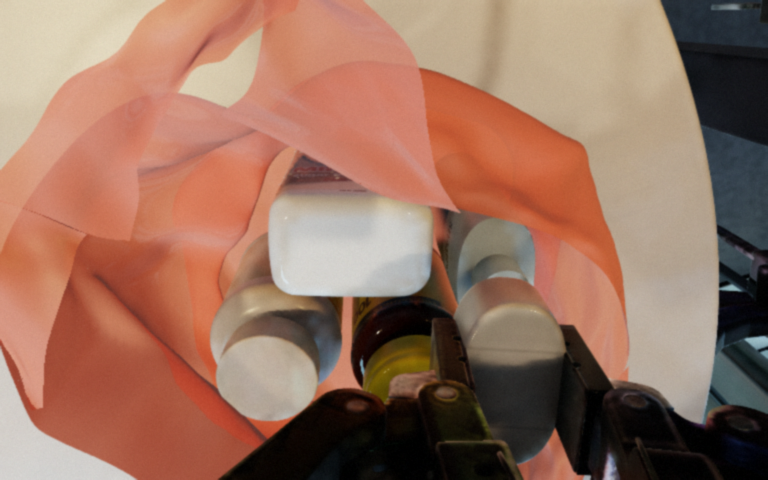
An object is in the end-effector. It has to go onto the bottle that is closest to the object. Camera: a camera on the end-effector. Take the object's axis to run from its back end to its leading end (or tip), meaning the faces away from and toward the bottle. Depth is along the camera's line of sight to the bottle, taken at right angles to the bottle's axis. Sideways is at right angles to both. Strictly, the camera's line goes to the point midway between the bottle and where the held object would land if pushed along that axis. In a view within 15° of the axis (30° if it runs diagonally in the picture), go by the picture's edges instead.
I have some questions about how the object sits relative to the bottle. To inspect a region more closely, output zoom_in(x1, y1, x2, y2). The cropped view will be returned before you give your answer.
zoom_in(310, 220, 570, 480)
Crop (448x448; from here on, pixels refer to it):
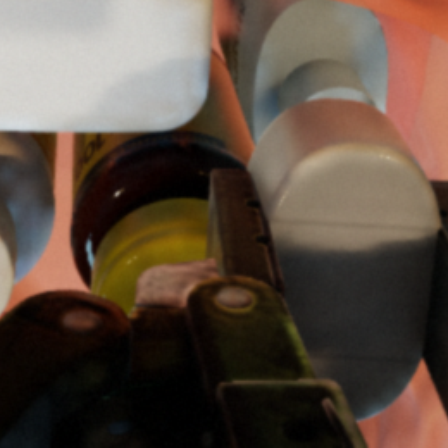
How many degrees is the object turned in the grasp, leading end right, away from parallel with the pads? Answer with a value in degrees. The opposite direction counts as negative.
0
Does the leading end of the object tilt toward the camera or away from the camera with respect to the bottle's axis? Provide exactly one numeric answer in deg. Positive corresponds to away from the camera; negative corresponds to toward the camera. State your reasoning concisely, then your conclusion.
If it were straight, the object would be seen about 35° from end-on
It's seen about 28° from end-on
Its back end leans 35 - 28 = 7° toward the camera, so its leading end points away from the camera
Answer: +7
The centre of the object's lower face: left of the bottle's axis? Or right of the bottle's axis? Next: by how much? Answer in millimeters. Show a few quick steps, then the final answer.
Leading end at (322, 228), bottle at (336, 129)
Gap along the axis ≈ 34.3 mm
Pushed straight on, it lands at (285, 132)
Its miss has a component of 47.9 px left
Scale that way ≈ 5.17 px/mm
Offset = 47.9 / 5.17 = 9.3 mm
Answer: Left, 9.3 mm
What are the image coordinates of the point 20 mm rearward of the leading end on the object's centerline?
(345, 290)
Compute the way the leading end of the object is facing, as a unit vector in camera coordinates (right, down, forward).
[0.02, -0.26, 0.96]
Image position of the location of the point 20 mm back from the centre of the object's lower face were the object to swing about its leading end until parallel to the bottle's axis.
(351, 303)
